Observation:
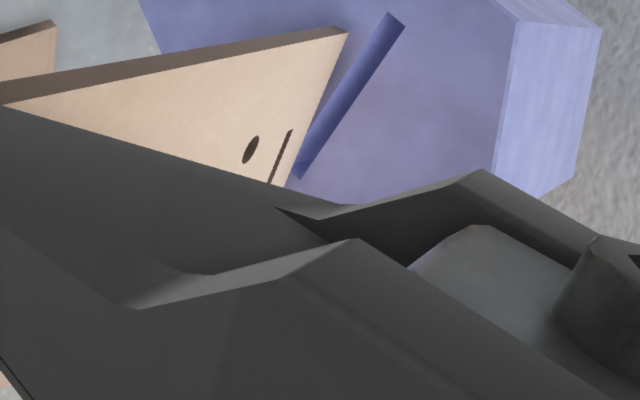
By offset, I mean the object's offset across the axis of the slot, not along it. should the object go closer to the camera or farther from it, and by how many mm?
closer to the camera, 7.4 mm
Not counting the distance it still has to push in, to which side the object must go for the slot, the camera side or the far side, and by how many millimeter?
To the camera side, 7.4 mm.
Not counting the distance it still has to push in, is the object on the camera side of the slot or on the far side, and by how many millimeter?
On the far side, 7.4 mm.
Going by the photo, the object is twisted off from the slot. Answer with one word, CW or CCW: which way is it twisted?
CCW
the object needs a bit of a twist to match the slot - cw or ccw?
cw
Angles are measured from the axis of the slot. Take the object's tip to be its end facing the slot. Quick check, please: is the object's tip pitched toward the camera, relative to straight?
No
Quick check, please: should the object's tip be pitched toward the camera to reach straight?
Yes
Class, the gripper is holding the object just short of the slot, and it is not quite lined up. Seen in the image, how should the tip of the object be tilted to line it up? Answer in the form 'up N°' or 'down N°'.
down 6°
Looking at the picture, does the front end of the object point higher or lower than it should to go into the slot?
higher
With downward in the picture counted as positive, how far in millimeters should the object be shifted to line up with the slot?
-1.7 mm
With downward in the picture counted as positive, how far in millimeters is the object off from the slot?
+1.7 mm
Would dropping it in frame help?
No
